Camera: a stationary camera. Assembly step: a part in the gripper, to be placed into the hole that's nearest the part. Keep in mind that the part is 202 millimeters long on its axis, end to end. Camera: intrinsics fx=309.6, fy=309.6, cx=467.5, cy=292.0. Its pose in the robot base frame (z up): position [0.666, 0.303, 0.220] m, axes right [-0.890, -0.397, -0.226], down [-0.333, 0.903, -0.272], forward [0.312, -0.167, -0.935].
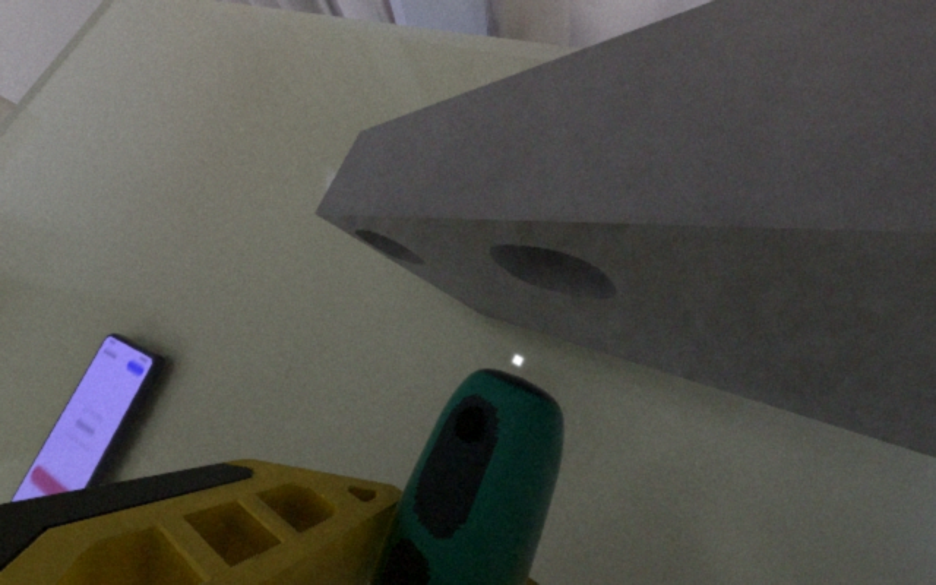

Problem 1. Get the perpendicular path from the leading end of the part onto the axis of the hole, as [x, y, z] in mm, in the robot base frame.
[2.9, 0.0, 1.1]

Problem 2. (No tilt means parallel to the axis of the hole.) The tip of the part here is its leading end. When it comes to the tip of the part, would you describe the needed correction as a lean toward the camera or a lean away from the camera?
Toward

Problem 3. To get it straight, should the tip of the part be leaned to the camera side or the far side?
Lean it 1.9° to the camera side.

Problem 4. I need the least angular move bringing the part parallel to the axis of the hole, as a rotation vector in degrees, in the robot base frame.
[-2, 0, 0]

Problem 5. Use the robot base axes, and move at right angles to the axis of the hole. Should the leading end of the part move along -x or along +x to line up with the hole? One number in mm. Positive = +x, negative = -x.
3

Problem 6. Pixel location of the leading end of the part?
(521, 377)

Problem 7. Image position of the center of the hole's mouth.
(548, 273)

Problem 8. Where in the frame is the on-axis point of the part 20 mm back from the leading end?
(488, 462)

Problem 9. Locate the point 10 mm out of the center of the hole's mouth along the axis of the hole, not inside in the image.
(534, 309)

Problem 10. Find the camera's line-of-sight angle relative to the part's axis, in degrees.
88.8

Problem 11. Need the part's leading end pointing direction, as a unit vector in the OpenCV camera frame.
[0.40, -0.90, 0.20]

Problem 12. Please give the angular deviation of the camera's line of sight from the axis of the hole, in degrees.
71.7

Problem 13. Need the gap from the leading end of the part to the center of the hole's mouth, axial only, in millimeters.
26

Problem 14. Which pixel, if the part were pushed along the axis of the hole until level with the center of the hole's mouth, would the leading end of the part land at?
(559, 278)

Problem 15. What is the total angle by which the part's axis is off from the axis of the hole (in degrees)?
1.9
